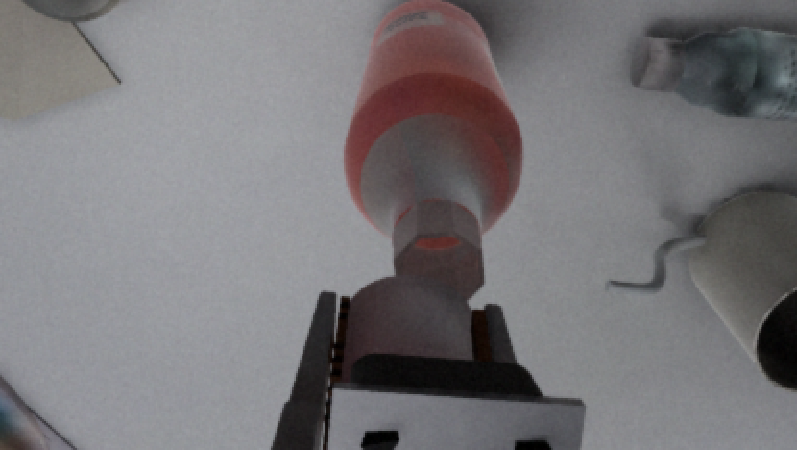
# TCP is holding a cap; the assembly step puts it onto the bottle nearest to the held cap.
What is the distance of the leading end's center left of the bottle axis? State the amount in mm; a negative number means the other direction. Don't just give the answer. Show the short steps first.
Leading end at [408, 326], bottle at [439, 271]
Gap along the axis ≈ 15.3 mm
Pushed straight on, it lands at [408, 291]
Its miss has a component of 31.4 px left
Scale that way ≈ 3.88 px/mm
Offset = 31.4 / 3.88 = 8.1 mm
Answer: 8.1
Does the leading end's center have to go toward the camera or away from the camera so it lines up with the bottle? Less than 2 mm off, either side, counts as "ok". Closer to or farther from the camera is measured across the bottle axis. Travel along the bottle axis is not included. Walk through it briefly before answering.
Leading end at [408, 326], bottle at [439, 271]
Gap along the axis ≈ 15.3 mm
Pushed straight on, it lands at [408, 291]
Its miss has a component of 18.6 px away from the camera
Scale that way ≈ 3.32 px/mm
Offset = 18.6 / 3.32 = 5.6 mm
Answer: Toward
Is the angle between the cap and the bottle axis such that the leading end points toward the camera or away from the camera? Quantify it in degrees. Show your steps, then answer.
If it were straight, the cap would be seen about 35° from end-on
It's seen about 43° from end-on
Its tail end leans 43 - 35 = 8° away from the camera, so its leading end points toward the camera
Answer: Toward, 8 degrees
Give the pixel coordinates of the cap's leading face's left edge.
[342, 327]
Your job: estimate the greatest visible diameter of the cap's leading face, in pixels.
131 px
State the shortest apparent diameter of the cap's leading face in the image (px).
97 px
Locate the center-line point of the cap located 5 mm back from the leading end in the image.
[408, 340]
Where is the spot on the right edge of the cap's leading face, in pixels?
[474, 324]
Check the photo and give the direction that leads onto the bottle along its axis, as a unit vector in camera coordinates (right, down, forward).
[-0.01, -0.44, 0.90]
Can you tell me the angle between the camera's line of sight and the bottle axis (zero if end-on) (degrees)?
31 degrees
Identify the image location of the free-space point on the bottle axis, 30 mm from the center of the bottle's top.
[444, 343]
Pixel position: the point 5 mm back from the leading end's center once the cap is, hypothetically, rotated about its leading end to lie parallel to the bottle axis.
[408, 338]
